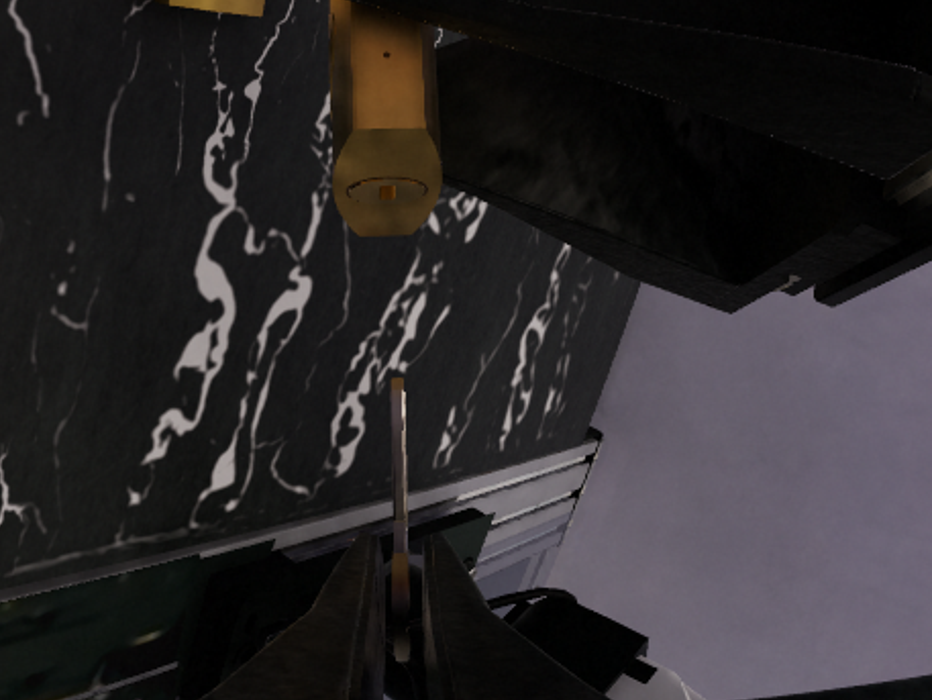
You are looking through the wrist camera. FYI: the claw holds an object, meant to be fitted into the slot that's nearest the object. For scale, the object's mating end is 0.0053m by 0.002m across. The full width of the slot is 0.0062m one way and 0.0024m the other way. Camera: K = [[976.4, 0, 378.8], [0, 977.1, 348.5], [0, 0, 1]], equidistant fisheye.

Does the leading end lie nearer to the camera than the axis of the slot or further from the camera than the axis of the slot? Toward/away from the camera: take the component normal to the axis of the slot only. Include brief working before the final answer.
Leading end at (397, 377), slot at (387, 192)
Gap along the axis ≈ 26.1 mm
Pushed straight in, it lands at (391, 206)
Its miss has a component of 13.8 px further from the camera
Scale that way ≈ 2.06 px/mm
Offset = 13.8 / 2.06 = 6.7 mm
Final answer: further

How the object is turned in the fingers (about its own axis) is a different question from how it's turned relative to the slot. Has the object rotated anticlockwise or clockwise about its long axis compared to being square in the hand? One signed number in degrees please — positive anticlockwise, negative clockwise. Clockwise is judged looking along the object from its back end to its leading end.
3

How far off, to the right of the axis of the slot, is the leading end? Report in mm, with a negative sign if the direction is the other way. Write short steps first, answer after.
Leading end at (397, 377), slot at (387, 192)
Gap along the axis ≈ 26.1 mm
Pushed straight in, it lands at (391, 206)
Its miss has a component of 4.2 px to the right
Scale that way ≈ 6.77 px/mm
Offset = 4.2 / 6.77 = 0.6 mm
Final answer: 0.6

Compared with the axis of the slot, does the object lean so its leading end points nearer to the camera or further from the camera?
nearer

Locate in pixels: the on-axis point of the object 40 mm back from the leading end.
(402, 648)

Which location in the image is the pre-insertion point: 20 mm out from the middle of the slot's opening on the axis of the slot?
(391, 328)

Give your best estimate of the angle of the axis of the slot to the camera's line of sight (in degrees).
72°

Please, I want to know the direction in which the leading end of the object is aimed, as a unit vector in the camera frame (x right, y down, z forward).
[-0.02, -1.00, 0.07]

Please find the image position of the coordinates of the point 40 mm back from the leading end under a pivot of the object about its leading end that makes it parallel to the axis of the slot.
(405, 652)
